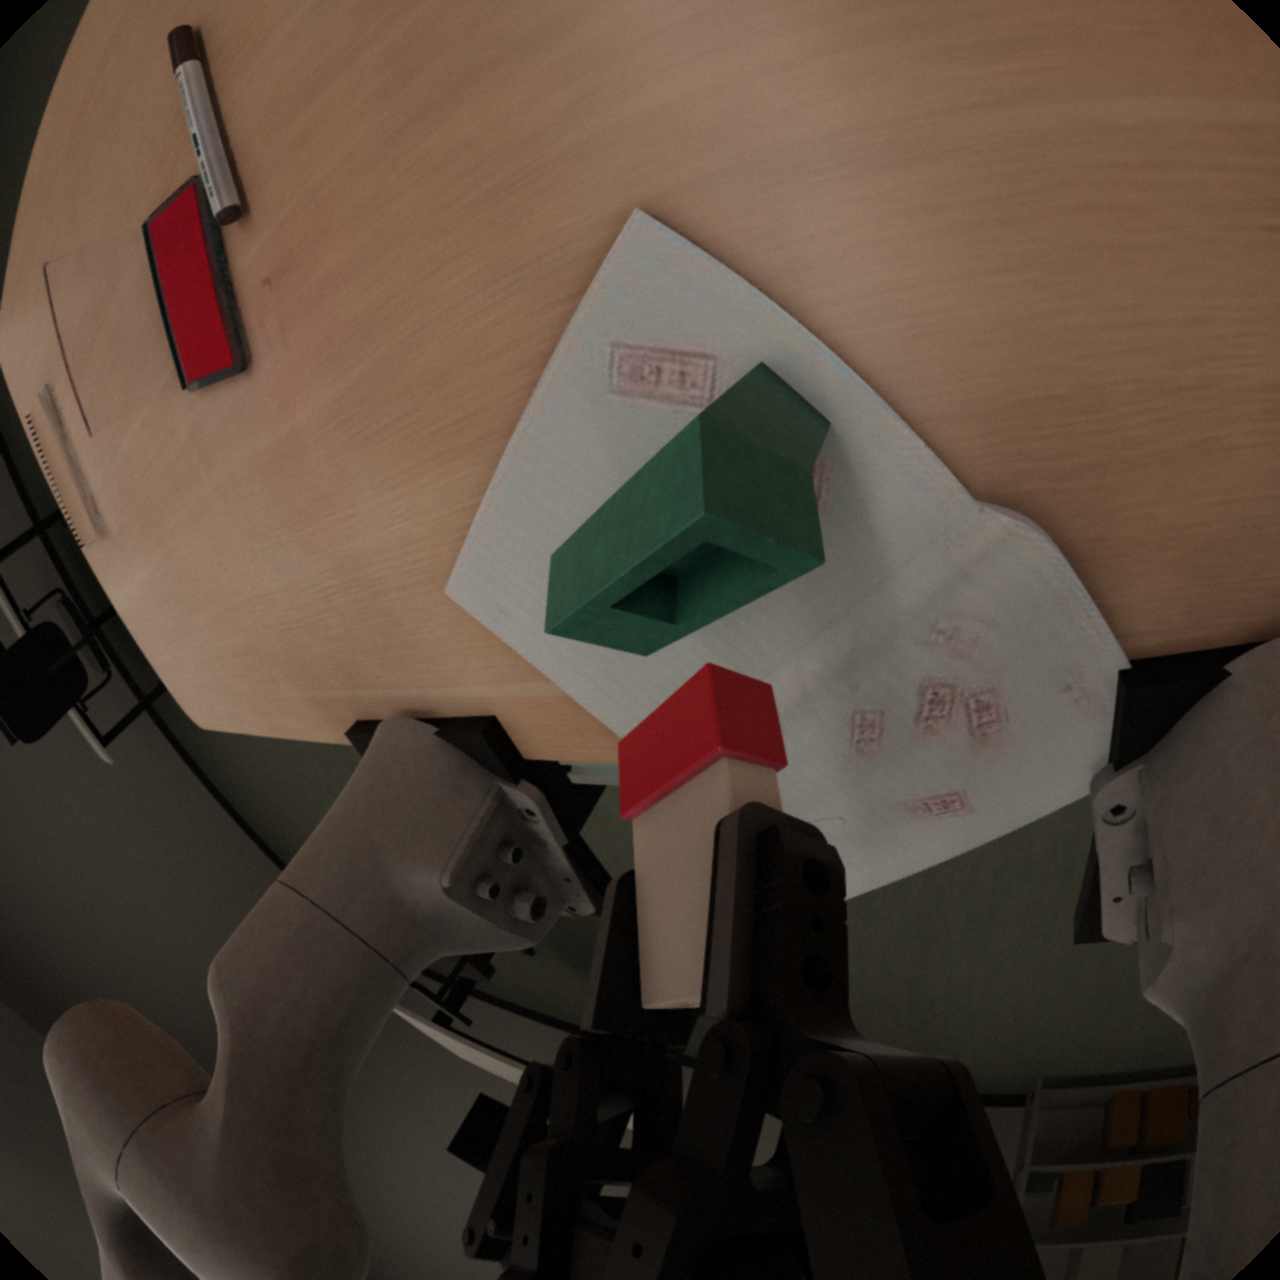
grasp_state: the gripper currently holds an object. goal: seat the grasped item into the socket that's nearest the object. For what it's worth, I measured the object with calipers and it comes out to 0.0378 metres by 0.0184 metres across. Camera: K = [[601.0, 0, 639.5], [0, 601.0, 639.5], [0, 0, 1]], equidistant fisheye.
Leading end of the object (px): (690, 714)
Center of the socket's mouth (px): (689, 589)
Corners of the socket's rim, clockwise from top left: (609, 607), (705, 540), (780, 569), (677, 625)
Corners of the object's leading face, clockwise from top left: (616, 742), (707, 660), (773, 683), (677, 757)
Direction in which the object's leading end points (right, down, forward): [-0.05, -0.77, 0.63]
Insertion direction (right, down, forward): [0.01, -0.93, 0.37]

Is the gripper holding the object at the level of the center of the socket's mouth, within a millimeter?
No
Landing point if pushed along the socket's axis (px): (688, 589)
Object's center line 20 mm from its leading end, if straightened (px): (691, 800)
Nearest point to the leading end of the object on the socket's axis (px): (691, 714)

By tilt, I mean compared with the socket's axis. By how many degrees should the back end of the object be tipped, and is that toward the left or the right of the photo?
5°, toward the left.

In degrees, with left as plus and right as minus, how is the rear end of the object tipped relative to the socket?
-5°

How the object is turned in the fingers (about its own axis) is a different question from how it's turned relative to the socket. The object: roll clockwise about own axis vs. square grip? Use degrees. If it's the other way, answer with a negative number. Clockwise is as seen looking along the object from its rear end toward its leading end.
1

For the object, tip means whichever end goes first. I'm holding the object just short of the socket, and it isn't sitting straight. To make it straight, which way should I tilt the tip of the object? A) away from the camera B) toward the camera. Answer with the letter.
B
